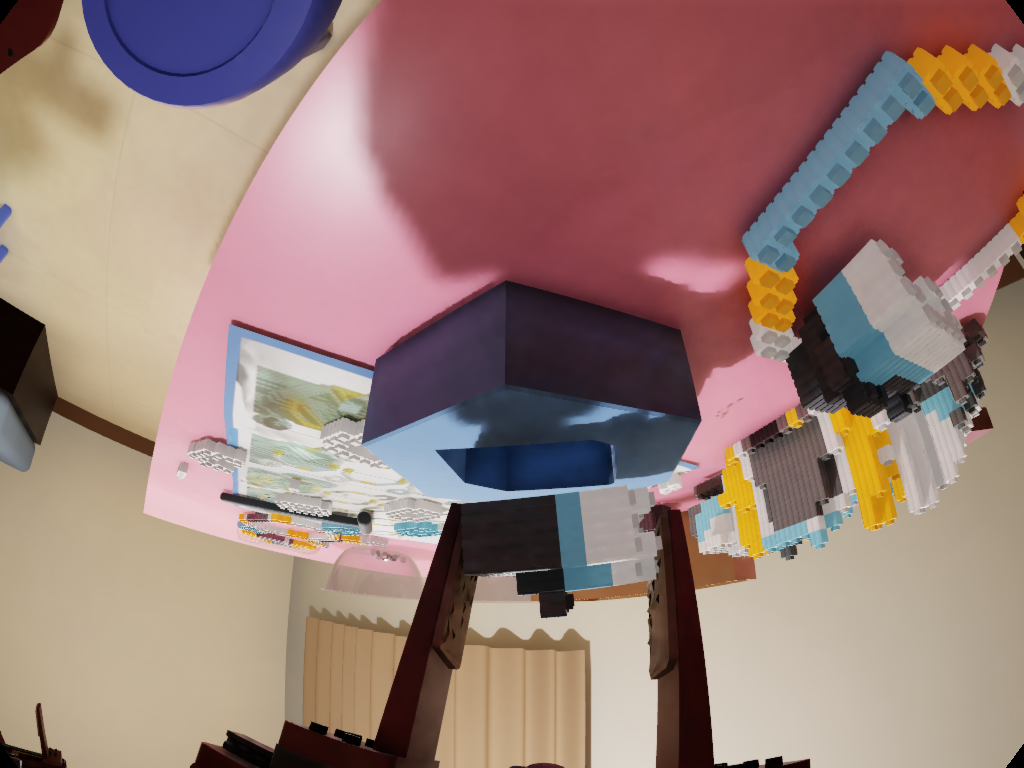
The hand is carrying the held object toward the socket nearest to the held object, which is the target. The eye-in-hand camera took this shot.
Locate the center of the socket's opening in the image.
(535, 470)

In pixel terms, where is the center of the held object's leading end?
(562, 507)

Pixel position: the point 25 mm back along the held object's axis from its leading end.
(571, 596)

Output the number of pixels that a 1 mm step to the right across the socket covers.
3.4

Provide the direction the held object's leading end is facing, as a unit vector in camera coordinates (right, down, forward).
[-0.07, -0.89, 0.45]

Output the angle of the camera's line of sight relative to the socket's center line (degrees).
71.6°

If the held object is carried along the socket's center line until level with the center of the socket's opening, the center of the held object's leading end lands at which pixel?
(560, 466)

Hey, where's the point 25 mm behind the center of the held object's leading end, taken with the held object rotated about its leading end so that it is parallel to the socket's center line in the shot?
(565, 597)

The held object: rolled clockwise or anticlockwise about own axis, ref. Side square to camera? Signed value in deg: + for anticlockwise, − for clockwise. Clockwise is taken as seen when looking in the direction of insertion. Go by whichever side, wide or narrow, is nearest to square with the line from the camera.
2.0

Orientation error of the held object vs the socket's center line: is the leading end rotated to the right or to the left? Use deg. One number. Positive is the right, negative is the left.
-3.5

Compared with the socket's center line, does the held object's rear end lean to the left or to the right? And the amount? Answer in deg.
Right, 3.5°

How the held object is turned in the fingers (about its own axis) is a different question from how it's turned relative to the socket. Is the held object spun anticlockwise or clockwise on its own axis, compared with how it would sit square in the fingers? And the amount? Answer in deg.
Anticlockwise, 1.4°

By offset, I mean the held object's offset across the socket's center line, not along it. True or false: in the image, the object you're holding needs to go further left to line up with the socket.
True

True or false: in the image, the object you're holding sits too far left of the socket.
False

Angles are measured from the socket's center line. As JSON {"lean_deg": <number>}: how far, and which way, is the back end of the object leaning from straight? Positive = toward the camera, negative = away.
{"lean_deg": -3.2}

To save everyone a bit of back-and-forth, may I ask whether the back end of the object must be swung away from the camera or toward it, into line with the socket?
Toward

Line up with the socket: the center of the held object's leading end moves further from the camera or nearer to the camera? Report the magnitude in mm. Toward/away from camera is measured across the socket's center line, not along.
Further, 3 mm

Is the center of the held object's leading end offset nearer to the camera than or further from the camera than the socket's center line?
Nearer
